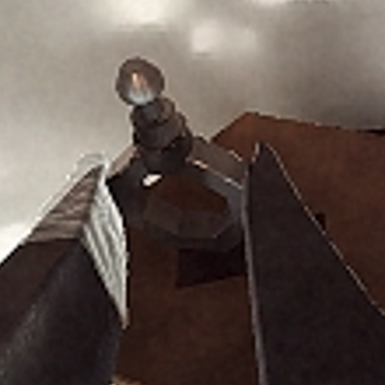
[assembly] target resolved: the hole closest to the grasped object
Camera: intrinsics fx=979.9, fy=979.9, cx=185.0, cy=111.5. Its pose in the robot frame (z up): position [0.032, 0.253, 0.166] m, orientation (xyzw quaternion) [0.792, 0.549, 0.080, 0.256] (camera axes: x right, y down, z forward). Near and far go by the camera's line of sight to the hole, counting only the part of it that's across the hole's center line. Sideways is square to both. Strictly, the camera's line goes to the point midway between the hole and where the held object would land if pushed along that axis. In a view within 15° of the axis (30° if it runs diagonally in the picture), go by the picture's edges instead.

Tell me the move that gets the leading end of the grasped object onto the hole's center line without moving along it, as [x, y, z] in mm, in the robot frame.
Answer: [-0.4, 4.3, -1.1]
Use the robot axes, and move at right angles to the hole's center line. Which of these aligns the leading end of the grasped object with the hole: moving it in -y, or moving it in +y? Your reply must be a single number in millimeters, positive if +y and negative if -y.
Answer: 4.3
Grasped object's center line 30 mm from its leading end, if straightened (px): (110, 112)
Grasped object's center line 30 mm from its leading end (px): (147, 100)
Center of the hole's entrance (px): (249, 251)
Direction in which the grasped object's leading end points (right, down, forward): [0.26, 0.67, 0.70]
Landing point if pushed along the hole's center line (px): (223, 263)
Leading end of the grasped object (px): (204, 237)
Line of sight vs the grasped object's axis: 39 degrees
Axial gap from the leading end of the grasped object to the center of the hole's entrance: 7.3 mm
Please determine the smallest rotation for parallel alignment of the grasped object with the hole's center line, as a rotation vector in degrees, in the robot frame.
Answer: [3, 1, 9]
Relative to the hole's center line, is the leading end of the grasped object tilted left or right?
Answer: Left
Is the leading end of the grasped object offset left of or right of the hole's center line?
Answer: Left
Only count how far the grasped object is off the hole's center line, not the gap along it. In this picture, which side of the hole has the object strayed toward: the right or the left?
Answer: It has strayed toward the left.
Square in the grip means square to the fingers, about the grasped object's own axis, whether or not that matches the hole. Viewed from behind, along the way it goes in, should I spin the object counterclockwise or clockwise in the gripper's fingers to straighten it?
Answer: counterclockwise
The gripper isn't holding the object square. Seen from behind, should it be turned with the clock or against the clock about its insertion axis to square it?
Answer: It should be turned against the clock.
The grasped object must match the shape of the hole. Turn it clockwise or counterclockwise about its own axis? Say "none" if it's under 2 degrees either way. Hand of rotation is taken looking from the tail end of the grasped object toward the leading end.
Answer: Counterclockwise
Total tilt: 10 degrees
